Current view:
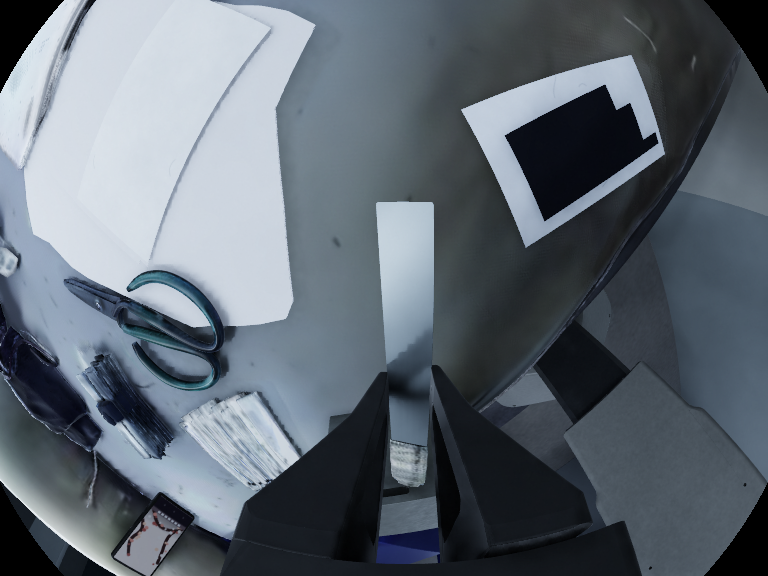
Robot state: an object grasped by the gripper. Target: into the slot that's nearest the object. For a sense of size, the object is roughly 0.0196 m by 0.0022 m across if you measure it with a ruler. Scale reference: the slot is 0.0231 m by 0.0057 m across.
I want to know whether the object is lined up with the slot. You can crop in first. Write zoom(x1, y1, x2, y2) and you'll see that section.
zoom(320, 410, 460, 550)
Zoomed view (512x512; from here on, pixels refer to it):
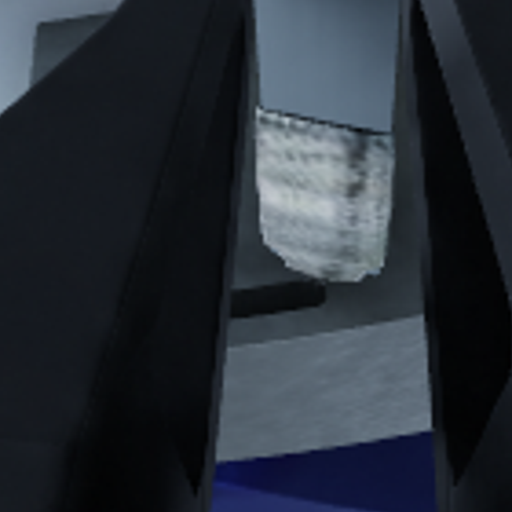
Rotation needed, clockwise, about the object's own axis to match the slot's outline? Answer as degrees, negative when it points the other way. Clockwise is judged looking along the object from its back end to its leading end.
-22
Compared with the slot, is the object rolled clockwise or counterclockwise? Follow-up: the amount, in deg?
clockwise, 22 deg
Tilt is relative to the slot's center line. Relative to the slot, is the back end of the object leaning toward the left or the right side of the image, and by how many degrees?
Toward the right side, 9 degrees
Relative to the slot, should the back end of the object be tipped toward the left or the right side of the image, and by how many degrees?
Toward the left side, 9 degrees
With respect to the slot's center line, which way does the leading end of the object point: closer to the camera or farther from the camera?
farther
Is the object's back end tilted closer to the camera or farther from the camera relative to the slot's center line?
closer
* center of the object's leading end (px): [323, 273]
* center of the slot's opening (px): [254, 301]
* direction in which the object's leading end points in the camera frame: [0.05, 0.91, 0.40]
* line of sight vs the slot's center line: 29 deg
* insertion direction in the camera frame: [0.21, 0.90, 0.39]
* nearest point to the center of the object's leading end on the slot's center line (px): [250, 293]
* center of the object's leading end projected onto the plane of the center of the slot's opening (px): [326, 281]
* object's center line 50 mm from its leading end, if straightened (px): [261, 93]
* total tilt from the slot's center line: 9 deg
